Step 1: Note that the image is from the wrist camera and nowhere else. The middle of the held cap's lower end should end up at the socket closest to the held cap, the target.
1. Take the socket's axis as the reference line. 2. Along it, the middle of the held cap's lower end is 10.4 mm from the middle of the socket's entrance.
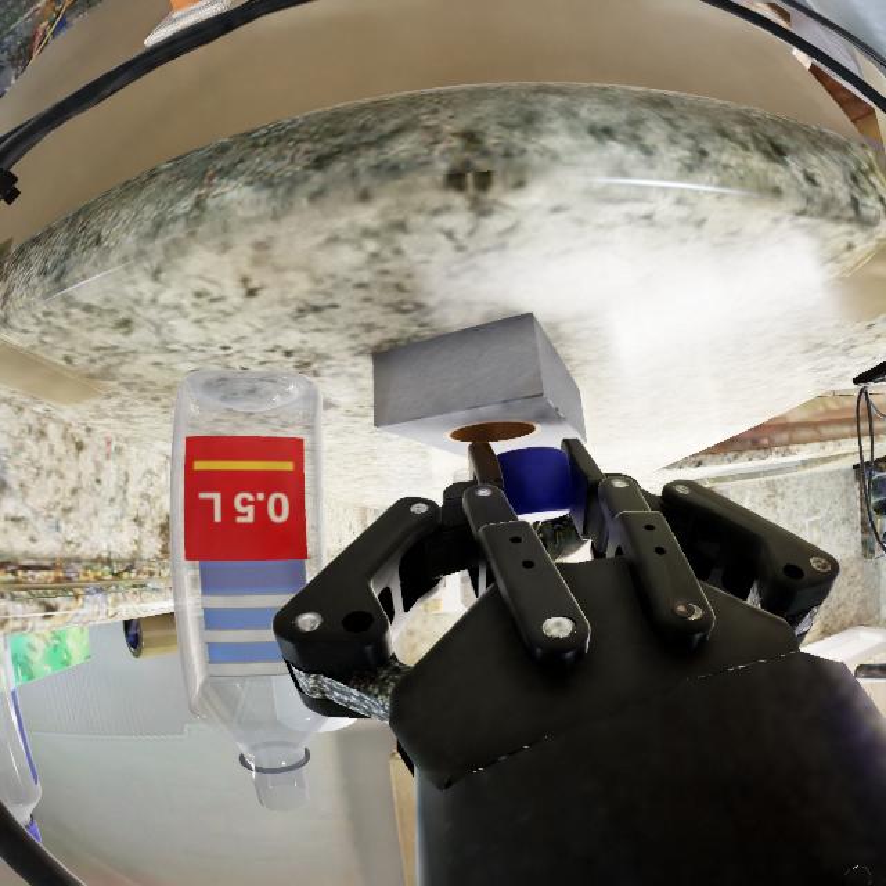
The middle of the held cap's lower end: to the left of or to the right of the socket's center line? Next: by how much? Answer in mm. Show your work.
Leading end at (526, 456), socket at (492, 433)
Gap along the axis ≈ 10.4 mm
Pushed straight in, it lands at (524, 429)
Its miss has a component of 31.5 px to the right
Scale that way ≈ 2.63 px/mm
Offset = 31.5 / 2.63 = 12.0 mm
Answer: Right, 12.0 mm

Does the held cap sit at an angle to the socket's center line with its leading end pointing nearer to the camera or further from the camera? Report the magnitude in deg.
Further, 4°

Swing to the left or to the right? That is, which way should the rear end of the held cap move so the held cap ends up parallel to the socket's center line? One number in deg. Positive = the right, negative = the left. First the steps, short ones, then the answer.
Leading end at (526, 456)
20 mm back along its center line: (532, 509)
If it were straight, that would be at (531, 510)
The difference has a component of 0.5 px to the right
At about 2.73 px/mm, that's 0.5 / 2.73 = 0.2 mm
Its rear end leans asin(0.2 / 20) = 1° that way, so its leading end points to the left
Answer: -1

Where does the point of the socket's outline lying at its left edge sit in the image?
(450, 437)

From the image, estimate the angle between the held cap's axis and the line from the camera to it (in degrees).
76°

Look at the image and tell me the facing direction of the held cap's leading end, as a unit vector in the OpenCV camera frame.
[-0.06, -0.96, 0.29]
